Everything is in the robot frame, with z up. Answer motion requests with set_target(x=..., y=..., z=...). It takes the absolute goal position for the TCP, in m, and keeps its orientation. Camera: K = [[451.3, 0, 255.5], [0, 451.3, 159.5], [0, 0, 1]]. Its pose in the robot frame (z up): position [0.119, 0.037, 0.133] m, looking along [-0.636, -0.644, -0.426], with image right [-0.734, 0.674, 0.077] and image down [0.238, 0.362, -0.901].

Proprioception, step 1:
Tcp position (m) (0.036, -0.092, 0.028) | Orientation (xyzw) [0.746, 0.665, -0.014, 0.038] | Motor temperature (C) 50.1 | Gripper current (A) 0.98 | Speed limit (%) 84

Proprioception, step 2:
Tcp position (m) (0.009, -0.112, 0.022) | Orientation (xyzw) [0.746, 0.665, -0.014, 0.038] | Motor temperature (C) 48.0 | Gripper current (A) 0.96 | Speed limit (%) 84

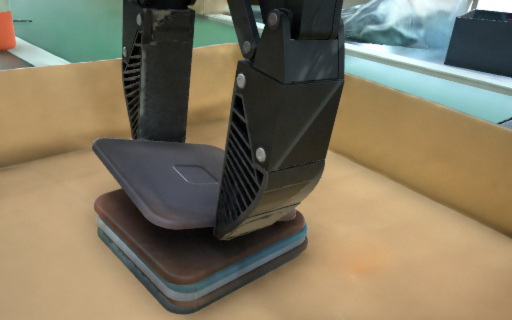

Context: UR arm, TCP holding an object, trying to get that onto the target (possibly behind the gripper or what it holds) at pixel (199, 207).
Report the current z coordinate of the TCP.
0.022 m
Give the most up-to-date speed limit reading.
84%
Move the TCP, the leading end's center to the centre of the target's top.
set_target(x=0.009, y=-0.107, z=0.010)
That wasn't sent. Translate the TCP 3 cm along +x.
set_target(x=0.039, y=-0.112, z=0.022)
